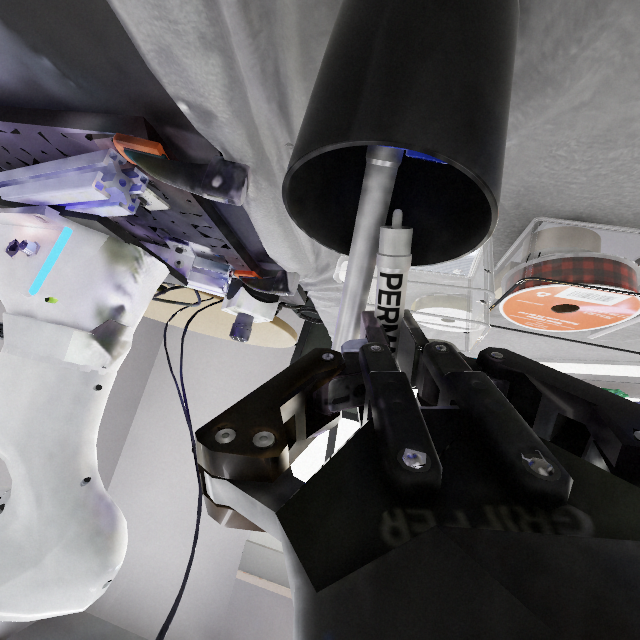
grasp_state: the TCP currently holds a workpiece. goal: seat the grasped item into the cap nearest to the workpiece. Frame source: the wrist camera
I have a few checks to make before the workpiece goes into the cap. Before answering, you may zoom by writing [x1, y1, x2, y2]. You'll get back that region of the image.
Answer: [270, 130, 500, 360]
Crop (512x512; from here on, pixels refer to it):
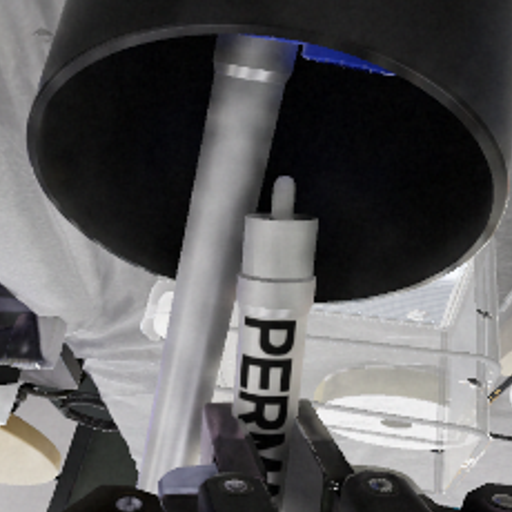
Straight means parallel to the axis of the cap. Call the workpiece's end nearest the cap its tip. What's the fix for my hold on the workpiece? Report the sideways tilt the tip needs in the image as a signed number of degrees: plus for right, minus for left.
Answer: 11°
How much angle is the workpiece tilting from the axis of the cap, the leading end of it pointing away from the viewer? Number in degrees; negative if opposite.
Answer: +2
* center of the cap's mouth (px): (347, 66)
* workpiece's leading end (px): (285, 175)
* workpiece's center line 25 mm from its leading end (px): (273, 306)
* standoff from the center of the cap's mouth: 2.03 cm
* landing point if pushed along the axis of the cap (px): (318, 58)
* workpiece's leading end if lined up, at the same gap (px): (315, 176)
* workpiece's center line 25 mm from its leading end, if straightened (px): (250, 301)
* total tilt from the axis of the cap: 11°
